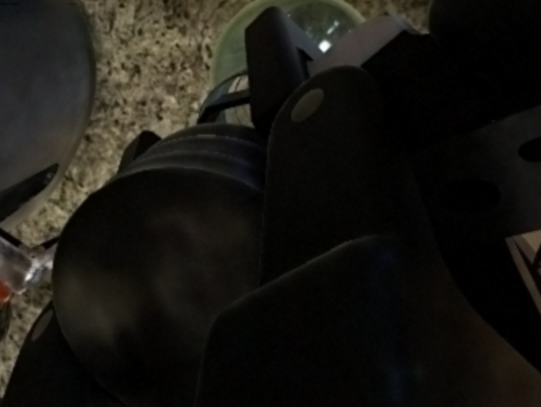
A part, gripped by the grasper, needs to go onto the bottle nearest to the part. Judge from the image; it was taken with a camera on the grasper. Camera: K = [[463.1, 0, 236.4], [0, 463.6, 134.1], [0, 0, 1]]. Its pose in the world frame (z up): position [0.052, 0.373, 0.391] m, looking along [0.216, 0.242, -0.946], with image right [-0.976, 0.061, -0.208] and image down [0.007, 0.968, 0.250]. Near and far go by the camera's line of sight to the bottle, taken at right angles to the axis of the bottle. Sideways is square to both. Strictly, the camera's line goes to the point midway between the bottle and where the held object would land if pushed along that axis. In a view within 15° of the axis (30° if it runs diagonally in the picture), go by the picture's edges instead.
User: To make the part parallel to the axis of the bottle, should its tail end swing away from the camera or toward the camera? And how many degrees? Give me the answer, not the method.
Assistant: toward, 1 degree
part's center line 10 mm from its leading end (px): [208, 269]

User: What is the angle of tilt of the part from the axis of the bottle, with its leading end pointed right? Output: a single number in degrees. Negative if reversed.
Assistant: -1
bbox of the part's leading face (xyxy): [124, 121, 341, 324]
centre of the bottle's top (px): [243, 155]
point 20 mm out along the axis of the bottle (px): [218, 192]
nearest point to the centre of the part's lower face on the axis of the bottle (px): [196, 226]

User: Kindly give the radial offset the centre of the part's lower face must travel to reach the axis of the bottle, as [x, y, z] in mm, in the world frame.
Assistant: [4.4, -0.1, 0.0]

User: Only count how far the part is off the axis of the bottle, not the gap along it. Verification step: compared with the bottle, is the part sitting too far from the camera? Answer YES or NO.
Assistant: NO

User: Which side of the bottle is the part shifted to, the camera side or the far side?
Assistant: The camera side, 2.2 mm.

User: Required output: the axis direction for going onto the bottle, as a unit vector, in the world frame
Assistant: [0.00, 0.00, -1.00]
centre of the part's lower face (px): [227, 228]
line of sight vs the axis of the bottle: 21 degrees
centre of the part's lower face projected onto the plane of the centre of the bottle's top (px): [264, 156]

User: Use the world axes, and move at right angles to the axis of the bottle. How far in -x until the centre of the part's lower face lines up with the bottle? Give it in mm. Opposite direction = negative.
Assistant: -4.4
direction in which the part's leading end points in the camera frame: [0.20, -0.27, 0.94]

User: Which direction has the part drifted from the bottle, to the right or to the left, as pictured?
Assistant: It has drifted to the right.

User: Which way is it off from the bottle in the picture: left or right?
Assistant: Right

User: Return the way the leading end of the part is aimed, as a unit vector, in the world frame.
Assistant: [0.00, -0.02, -1.00]
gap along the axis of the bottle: 32.5 mm
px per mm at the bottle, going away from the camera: 4.7
